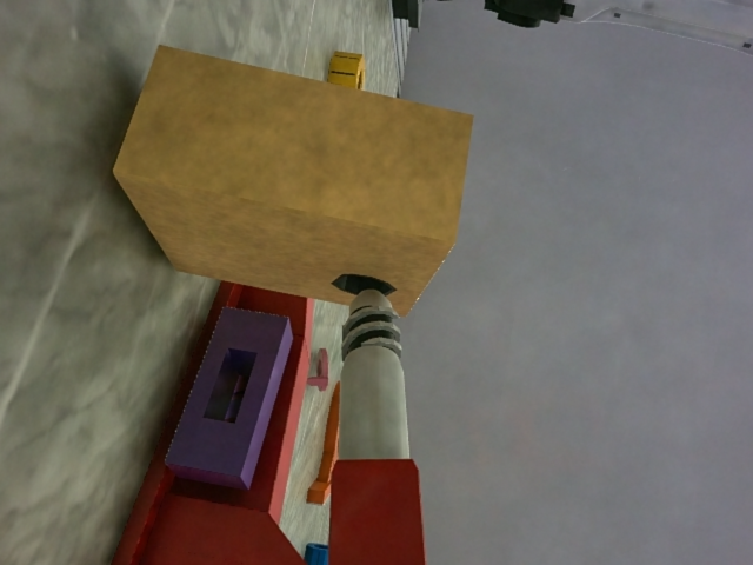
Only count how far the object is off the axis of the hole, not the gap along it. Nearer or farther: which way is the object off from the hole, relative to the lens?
Nearer

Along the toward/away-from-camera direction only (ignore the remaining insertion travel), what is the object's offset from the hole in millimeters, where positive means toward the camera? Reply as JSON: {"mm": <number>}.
{"mm": 5.1}

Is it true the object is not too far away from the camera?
Yes

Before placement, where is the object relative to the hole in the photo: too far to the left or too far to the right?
It's too far to the right.

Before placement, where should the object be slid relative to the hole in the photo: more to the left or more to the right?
It should be slid more to the left.

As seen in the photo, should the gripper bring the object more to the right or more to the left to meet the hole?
It should bring it more to the left.

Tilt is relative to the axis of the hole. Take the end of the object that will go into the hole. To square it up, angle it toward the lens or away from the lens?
Toward the lens

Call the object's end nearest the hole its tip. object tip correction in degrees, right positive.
8.2
